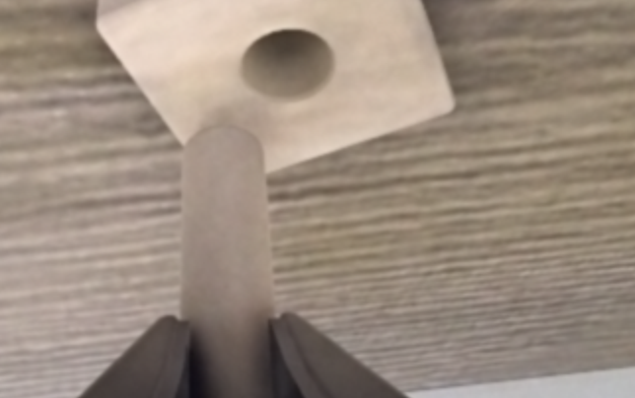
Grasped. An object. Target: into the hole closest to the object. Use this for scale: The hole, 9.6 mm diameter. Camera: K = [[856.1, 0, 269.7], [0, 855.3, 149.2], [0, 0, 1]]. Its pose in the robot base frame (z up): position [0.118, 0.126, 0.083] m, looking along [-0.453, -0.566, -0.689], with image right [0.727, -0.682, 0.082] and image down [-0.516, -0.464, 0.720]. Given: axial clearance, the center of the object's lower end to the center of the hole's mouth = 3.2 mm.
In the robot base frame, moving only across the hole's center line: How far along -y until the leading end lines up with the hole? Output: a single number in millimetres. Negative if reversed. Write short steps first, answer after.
Move right ≈ 7.7 mm, along [0.77, -0.64, 0.00]
Move farther from the camera ≈ -7.9 mm, along [-0.64, -0.77, 0.00]
y: 7.7 × -0.64 + -7.9 × -0.77 = 1.2 mm
So: -1.2
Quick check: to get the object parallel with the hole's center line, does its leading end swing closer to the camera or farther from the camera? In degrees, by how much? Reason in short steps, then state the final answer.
If it were straight, the object would be seen about 46° from end-on
It's seen about 47° from end-on
Its rear end leans 47 - 46 = 1° farther from the camera, so its leading end points closer to the camera
So: 1° farther
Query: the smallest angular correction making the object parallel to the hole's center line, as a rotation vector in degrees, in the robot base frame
[1, 2, 0]
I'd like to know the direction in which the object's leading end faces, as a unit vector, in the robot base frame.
[0.03, -0.01, -1.00]
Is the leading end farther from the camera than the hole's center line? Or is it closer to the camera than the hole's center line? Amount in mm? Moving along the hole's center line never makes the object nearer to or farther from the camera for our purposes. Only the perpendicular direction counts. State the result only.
7.9 mm farther
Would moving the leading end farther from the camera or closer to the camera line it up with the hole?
Closer
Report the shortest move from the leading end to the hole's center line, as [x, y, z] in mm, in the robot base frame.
[11.0, 1.2, 0.0]
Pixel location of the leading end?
(223, 151)
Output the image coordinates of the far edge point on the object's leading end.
(227, 177)
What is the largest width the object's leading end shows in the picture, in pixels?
81
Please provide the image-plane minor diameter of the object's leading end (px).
55
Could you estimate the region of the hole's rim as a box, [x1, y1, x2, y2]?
[241, 33, 334, 103]
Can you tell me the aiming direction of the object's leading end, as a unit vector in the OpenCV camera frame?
[-0.05, -0.73, 0.68]
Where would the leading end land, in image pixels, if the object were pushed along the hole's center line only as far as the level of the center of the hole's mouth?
(222, 130)
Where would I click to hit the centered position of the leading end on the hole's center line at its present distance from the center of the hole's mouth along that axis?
(291, 90)
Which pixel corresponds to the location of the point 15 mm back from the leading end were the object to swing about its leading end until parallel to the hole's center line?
(230, 263)
